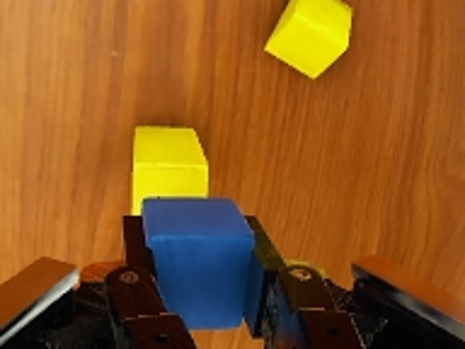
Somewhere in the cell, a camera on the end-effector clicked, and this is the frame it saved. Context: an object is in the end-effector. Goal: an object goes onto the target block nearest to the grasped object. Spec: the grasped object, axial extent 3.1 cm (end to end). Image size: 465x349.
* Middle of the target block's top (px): (169, 200)
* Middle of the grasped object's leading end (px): (183, 238)
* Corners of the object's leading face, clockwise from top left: (140, 194), (233, 196), (222, 279), (135, 278)
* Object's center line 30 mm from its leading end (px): (197, 285)
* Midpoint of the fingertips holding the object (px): (185, 243)
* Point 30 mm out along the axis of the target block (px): (173, 232)

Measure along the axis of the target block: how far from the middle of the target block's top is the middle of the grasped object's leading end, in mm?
Hard to tell from this far: roughly 26 to 48 mm. A closer look would help.
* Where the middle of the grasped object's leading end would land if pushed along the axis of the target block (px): (177, 199)
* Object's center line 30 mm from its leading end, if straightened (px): (190, 285)

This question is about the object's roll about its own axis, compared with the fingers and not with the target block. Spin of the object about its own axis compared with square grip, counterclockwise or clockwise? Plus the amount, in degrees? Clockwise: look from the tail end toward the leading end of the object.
Clockwise, 1°

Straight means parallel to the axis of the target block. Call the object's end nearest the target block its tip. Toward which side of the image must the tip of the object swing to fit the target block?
Right

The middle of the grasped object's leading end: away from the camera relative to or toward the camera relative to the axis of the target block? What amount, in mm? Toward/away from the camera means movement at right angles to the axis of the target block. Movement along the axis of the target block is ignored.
Toward, 0.1 mm
